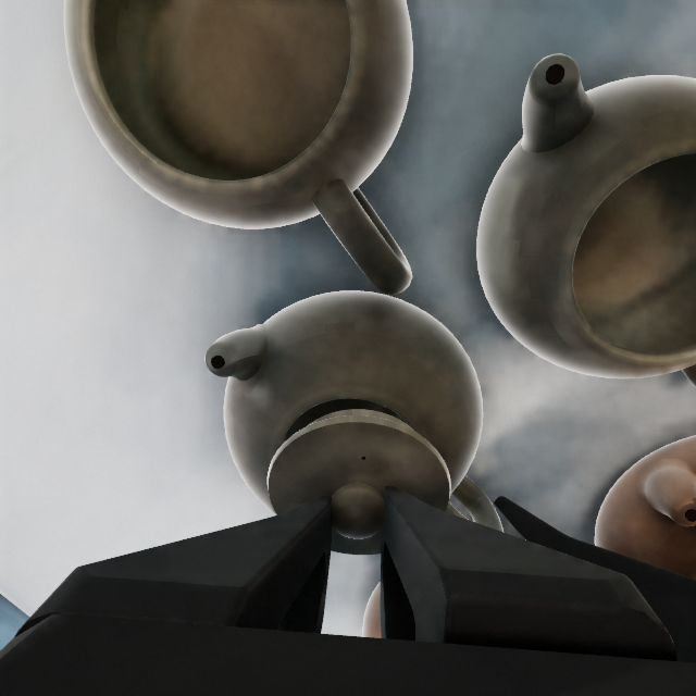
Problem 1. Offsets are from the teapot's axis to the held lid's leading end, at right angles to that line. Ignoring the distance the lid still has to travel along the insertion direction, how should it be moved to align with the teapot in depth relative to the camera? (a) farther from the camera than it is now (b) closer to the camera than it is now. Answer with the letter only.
a

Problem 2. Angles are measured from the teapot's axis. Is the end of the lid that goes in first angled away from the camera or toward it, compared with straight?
toward

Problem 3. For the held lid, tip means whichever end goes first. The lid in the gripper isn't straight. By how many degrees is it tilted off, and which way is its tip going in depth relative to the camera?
7°, tip toward the camera

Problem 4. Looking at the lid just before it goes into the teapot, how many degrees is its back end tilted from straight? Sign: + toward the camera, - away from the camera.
-7°

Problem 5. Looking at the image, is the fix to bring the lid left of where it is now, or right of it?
The fix is to bring it left.

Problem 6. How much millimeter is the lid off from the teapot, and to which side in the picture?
2.5 mm to the right
